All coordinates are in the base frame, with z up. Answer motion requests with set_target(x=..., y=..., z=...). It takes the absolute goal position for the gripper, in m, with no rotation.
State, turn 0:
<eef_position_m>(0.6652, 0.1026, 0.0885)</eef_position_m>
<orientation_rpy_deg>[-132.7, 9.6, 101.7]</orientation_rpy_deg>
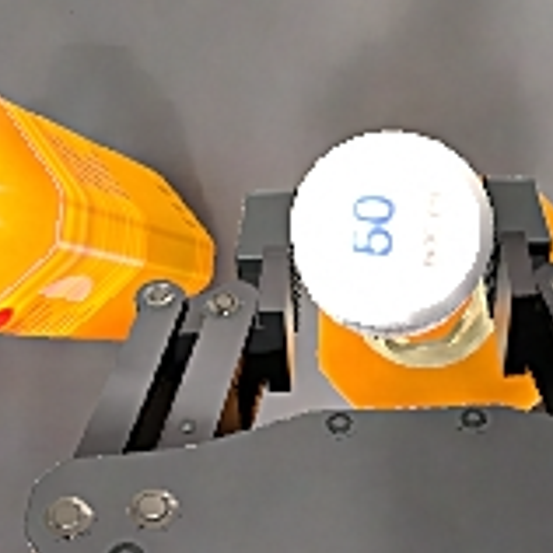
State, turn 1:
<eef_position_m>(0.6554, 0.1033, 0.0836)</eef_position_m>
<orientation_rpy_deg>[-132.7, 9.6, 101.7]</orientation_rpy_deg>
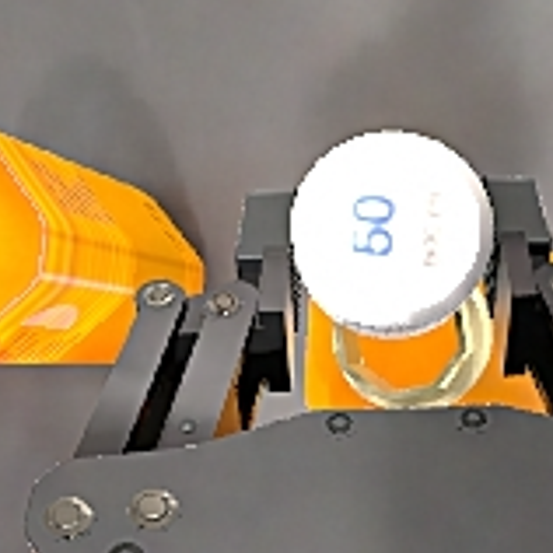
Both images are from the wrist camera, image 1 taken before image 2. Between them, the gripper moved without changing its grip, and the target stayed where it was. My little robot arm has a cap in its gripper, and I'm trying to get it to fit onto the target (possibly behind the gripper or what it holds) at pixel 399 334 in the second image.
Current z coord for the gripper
0.0836 m

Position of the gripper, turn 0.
(0.6652, 0.1026, 0.0885)

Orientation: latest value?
[-132.7, 9.6, 101.7]
